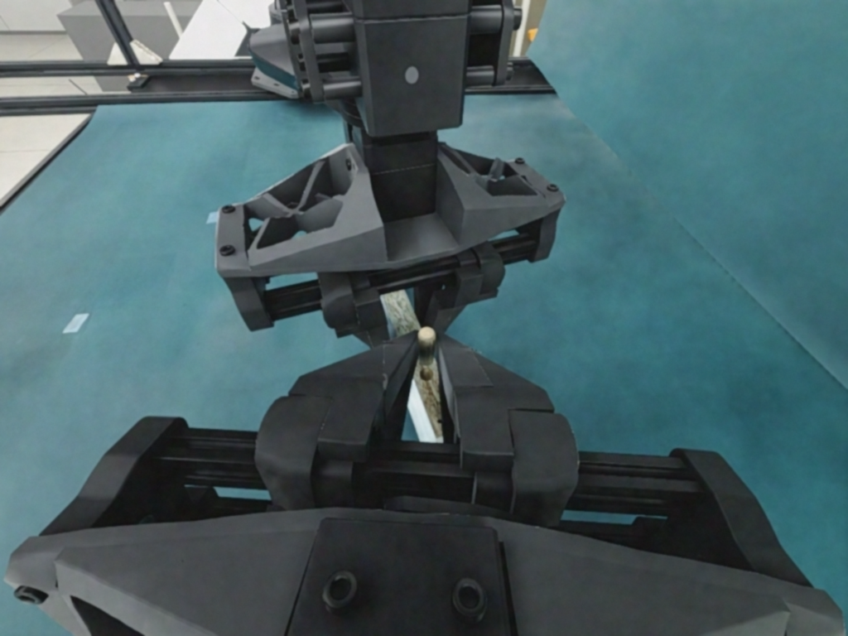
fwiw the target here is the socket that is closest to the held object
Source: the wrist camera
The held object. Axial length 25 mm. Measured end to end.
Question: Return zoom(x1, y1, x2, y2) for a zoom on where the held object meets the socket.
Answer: zoom(360, 320, 460, 420)
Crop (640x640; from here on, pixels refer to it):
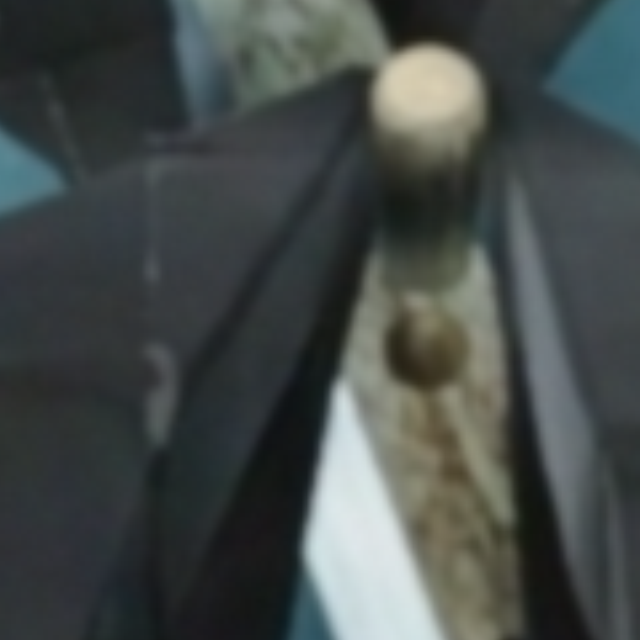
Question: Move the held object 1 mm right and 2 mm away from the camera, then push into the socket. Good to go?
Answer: Yes. It's already straight, so go ahead.
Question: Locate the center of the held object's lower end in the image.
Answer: [424, 266]
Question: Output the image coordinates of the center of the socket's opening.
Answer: [427, 347]
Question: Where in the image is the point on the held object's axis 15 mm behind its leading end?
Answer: [427, 158]
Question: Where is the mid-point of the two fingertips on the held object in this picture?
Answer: [437, 89]
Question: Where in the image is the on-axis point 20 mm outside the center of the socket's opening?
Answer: [436, 220]
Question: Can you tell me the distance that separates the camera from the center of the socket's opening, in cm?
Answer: 19.3 cm
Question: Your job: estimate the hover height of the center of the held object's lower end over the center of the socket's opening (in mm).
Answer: 17
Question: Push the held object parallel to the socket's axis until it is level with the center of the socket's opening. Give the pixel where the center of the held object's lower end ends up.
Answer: [417, 371]
